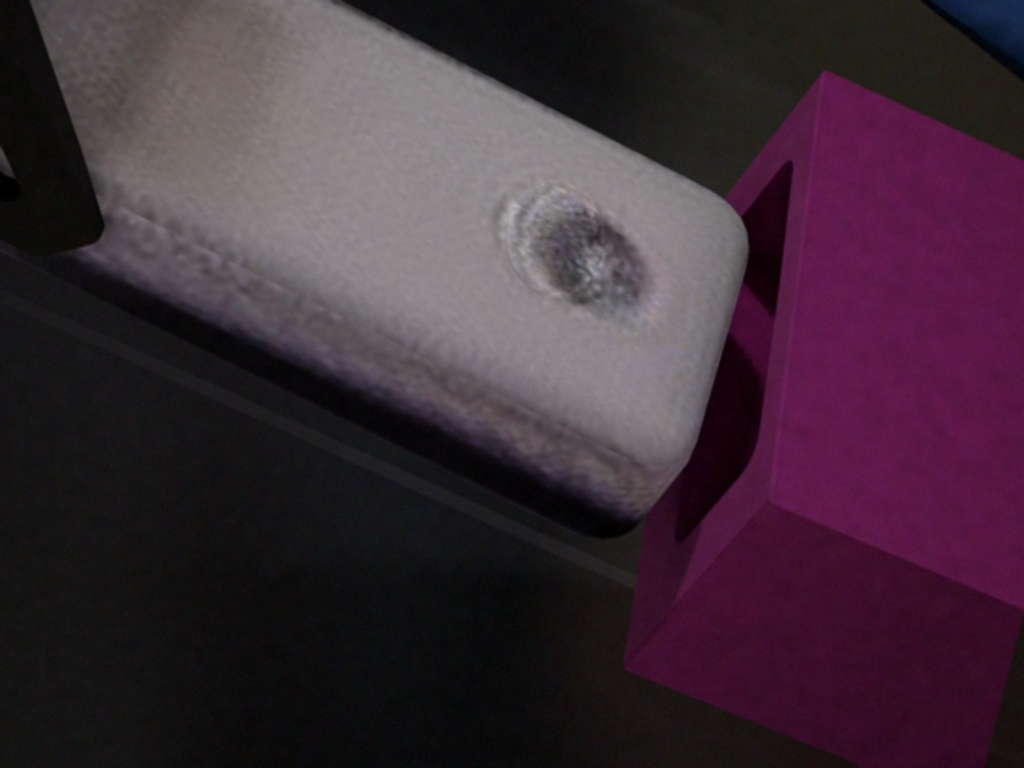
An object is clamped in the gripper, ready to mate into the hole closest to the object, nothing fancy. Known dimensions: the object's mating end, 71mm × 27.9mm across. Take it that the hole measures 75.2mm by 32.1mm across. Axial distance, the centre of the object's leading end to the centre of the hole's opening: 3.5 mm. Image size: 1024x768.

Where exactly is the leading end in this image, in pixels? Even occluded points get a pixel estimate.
(698, 385)
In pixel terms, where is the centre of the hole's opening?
(735, 346)
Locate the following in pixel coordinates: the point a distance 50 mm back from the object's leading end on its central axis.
(450, 260)
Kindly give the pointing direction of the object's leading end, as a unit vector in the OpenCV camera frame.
[0.89, 0.44, 0.14]
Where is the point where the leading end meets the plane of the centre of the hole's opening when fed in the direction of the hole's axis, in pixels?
(716, 393)
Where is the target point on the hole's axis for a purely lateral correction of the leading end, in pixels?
(718, 339)
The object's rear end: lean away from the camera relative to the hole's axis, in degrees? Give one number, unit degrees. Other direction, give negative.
5
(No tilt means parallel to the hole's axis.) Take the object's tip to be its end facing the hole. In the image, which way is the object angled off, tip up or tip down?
Tip down
